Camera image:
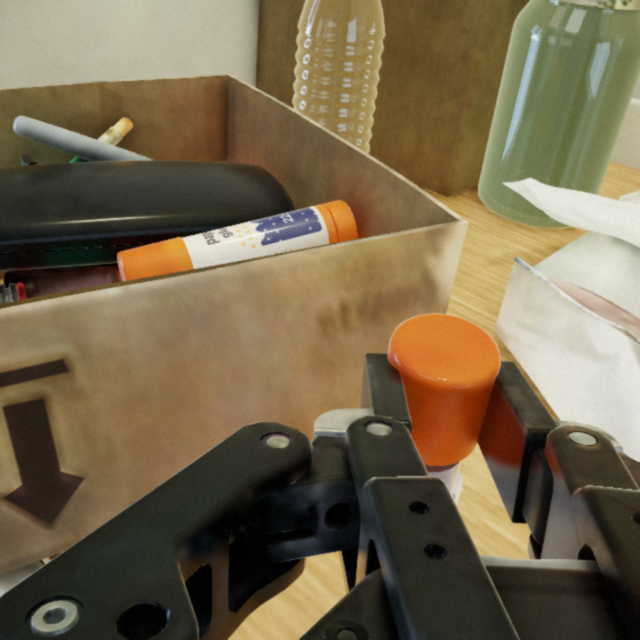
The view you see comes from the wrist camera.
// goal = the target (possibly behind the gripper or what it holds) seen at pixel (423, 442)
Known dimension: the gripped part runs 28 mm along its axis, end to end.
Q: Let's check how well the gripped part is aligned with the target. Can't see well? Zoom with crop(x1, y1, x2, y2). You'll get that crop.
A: crop(340, 320, 540, 520)
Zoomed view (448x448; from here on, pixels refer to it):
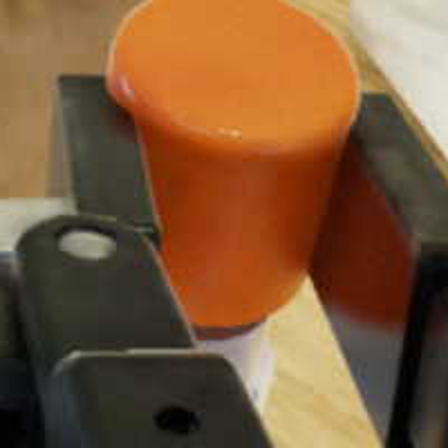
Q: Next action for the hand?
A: Tilt the gripped part's upper end 6° farther from the camera, pivoting on its leading end. Then push it straight on.
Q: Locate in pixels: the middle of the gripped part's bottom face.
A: (195, 236)
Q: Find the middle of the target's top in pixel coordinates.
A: (187, 273)
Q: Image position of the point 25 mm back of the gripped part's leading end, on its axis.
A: (233, 77)
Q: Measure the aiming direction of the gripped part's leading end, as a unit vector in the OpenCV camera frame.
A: [-0.06, 0.77, 0.64]
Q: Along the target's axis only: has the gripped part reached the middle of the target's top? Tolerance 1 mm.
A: No
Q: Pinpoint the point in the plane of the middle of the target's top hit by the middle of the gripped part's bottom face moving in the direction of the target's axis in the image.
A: (186, 273)
